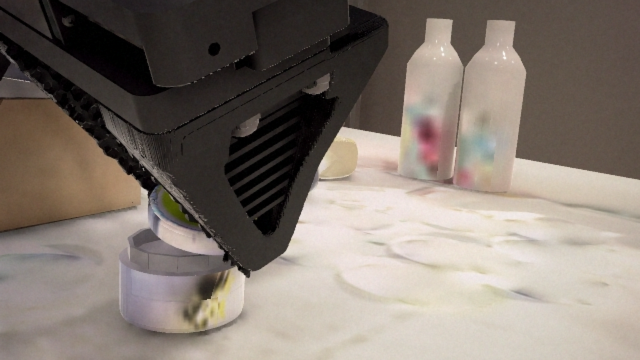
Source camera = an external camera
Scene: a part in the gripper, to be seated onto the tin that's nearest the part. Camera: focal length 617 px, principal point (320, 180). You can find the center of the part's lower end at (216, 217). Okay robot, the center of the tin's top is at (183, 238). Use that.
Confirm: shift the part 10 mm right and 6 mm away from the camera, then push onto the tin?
Not yet. That move goes the wrong way. Swing the part's upper end 17.6 degrees away from the camera, pivoting on its bottom. Move the part 10 mm left and 6 mm away from the camera. Then push it straight on.

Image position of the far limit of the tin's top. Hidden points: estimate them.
(185, 223)

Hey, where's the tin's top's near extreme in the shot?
(181, 257)

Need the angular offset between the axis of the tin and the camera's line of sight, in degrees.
72.0 degrees

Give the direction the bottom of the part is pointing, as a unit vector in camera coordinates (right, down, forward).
[-0.12, 0.86, 0.49]

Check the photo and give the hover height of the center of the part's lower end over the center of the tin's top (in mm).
9 mm

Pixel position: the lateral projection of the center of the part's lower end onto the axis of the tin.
(184, 211)

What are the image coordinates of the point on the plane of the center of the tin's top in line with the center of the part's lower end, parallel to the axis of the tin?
(216, 244)
